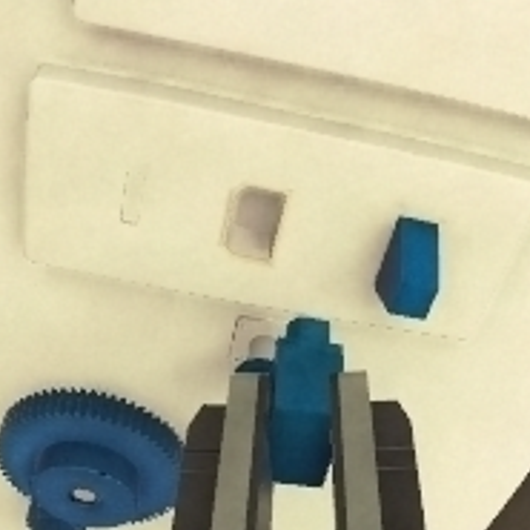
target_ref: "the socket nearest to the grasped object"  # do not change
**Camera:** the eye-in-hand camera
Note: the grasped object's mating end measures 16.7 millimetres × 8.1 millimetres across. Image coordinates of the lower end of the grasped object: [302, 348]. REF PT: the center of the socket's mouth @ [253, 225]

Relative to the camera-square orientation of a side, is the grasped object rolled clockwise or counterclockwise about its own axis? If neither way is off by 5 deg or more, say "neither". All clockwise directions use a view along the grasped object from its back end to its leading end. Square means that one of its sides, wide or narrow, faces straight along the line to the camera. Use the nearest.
Clockwise
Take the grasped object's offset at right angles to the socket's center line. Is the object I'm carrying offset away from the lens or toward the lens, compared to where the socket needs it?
It's offset away from the lens.
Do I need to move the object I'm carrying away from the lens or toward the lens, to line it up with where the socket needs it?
I need to move it toward the lens.
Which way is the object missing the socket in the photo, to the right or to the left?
It's missing it to the right.
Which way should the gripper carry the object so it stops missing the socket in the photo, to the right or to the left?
It should carry it to the left.
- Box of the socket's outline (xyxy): [224, 188, 286, 262]
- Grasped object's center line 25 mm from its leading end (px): [300, 446]
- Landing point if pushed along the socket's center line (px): [301, 243]
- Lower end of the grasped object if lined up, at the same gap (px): [245, 328]
